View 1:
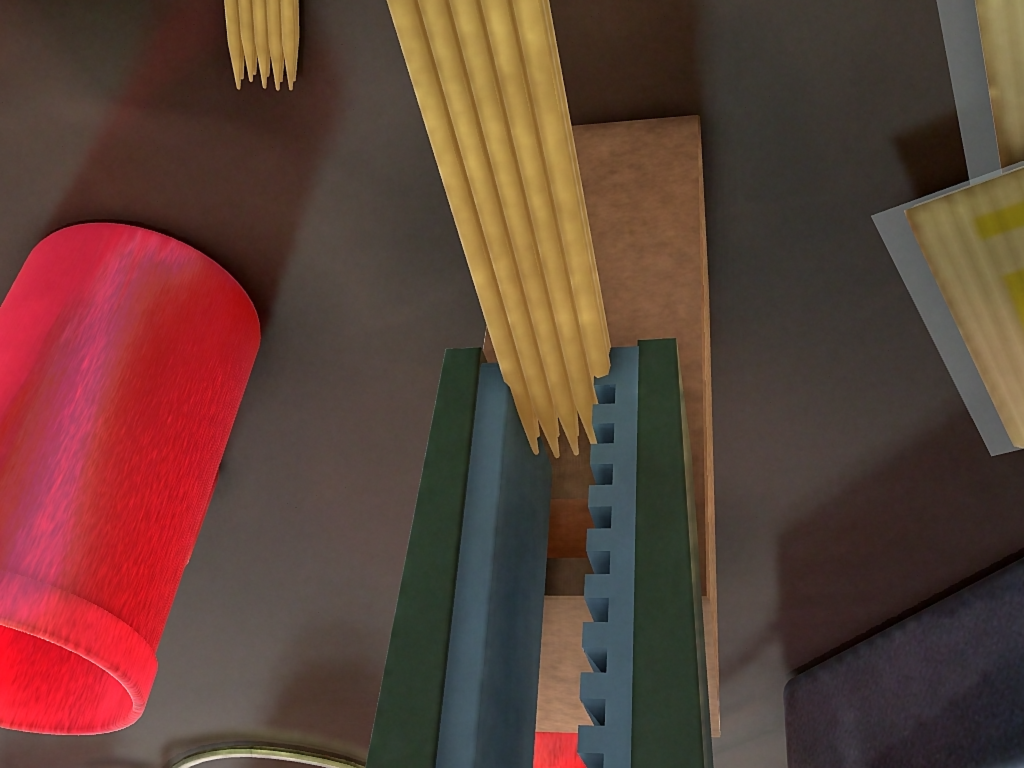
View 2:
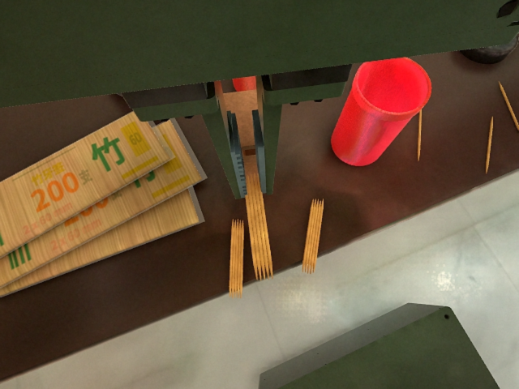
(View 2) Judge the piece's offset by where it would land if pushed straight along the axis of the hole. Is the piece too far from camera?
Yes
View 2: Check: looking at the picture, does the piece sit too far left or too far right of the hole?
Too far left
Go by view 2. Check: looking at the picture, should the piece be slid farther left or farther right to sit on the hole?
Farther right
